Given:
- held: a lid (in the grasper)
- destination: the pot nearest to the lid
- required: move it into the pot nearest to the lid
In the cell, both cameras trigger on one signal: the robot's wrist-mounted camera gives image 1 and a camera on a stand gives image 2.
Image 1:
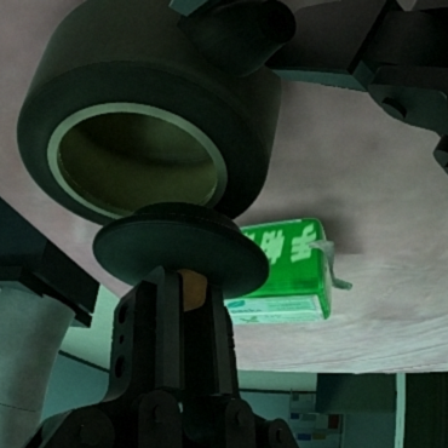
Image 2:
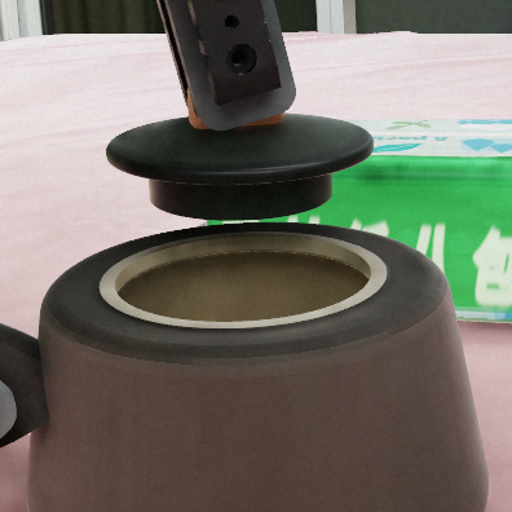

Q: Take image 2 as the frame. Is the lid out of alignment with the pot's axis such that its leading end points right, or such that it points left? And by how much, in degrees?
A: 2° left
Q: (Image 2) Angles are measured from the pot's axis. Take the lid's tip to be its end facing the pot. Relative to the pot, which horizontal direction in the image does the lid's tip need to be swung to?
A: Right
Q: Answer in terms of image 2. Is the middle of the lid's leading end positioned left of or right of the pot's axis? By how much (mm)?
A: 0.9 mm right
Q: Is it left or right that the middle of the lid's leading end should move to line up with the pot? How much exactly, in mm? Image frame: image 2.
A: 0.9 mm left
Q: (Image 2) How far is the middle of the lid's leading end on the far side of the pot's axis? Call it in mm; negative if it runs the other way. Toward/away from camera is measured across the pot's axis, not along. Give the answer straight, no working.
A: 26.1
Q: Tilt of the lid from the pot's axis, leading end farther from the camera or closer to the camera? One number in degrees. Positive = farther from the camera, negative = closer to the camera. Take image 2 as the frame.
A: 0
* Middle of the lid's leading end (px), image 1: [184, 236]
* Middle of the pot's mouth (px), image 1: [134, 175]
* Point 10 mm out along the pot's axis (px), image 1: [128, 199]
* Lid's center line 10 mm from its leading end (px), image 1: [180, 261]
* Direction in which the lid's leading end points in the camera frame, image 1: [0.16, -0.93, 0.34]
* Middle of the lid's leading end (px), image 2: [240, 195]
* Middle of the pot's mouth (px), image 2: [241, 274]
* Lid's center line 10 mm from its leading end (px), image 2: [239, 153]
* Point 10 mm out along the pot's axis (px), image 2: [238, 229]
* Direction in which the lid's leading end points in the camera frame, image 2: [0.05, 0.97, 0.24]
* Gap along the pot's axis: 10.1 mm
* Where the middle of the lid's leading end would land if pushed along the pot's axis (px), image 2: [243, 237]
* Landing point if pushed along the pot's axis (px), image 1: [187, 213]
